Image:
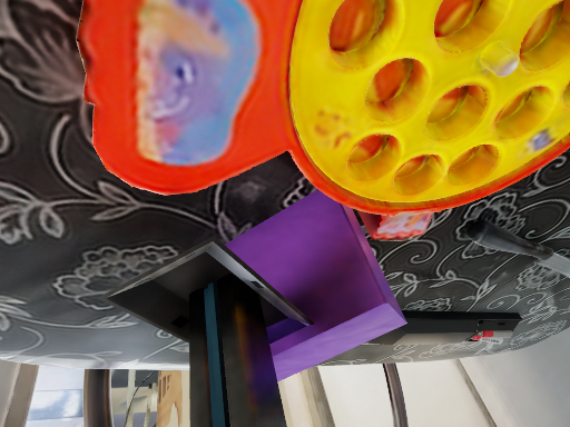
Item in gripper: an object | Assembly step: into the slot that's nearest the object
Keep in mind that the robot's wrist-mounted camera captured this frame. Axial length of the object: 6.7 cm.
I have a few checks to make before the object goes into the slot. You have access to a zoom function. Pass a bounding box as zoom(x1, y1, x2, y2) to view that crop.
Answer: zoom(110, 117, 420, 427)
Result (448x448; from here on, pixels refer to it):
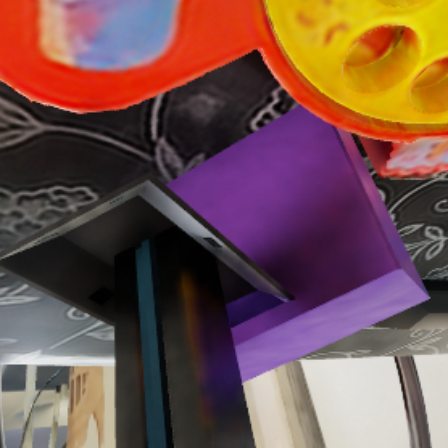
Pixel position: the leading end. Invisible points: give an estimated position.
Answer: (229, 313)
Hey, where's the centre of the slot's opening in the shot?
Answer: (227, 314)
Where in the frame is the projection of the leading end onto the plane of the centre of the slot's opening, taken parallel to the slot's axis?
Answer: (231, 315)
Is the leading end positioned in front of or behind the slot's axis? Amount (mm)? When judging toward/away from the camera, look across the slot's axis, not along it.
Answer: In front, 1.6 mm
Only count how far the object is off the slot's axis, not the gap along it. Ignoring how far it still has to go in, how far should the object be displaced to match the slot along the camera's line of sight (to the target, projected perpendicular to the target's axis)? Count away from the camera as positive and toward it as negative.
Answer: +1.6 mm
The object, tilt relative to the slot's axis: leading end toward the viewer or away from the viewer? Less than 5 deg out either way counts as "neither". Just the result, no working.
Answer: neither
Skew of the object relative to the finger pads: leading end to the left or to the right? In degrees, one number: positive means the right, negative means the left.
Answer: 0
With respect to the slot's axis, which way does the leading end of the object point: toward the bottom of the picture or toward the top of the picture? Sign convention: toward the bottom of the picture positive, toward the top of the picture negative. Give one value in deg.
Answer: 4
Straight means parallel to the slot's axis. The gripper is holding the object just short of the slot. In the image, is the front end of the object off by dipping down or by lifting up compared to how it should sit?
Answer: down
